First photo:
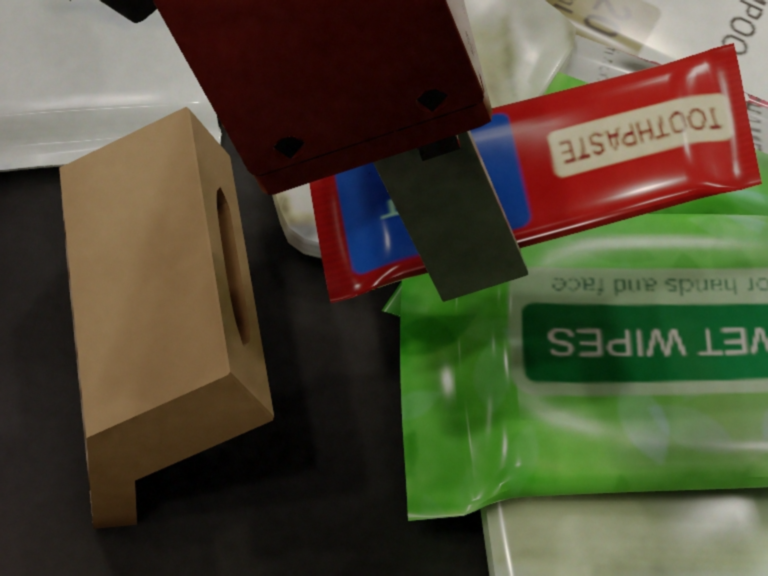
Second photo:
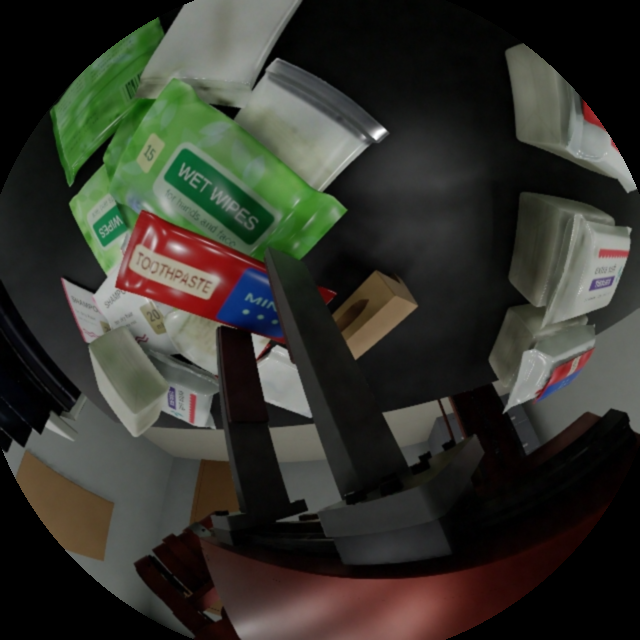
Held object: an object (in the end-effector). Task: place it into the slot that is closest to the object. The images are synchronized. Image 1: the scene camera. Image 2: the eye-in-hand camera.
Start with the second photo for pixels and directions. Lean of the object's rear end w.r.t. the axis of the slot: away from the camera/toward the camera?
away
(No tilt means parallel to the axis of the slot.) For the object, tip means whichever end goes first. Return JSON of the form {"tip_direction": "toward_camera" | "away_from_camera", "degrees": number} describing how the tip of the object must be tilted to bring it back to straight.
{"tip_direction": "away_from_camera", "degrees": 9}
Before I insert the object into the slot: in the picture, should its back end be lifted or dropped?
Dropped
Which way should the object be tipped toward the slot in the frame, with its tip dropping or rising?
rising
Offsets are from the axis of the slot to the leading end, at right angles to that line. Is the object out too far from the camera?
Yes
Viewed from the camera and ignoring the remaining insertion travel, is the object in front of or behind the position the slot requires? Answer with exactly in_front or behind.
behind
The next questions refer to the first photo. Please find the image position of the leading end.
(315, 227)
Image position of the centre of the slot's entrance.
(232, 264)
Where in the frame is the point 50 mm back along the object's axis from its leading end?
(521, 170)
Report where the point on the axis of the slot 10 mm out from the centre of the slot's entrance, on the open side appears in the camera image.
(269, 247)
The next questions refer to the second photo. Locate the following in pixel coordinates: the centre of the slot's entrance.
(339, 325)
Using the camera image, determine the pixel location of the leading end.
(310, 321)
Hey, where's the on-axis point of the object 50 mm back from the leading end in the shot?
(228, 292)
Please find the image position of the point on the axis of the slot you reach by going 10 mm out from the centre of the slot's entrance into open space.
(329, 324)
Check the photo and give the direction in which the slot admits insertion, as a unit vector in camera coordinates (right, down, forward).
[0.68, 0.10, 0.73]
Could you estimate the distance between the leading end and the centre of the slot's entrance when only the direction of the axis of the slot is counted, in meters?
0.0207 m
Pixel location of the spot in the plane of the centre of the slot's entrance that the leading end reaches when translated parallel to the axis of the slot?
(333, 324)
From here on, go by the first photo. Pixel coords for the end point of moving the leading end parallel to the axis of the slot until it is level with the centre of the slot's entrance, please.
(238, 262)
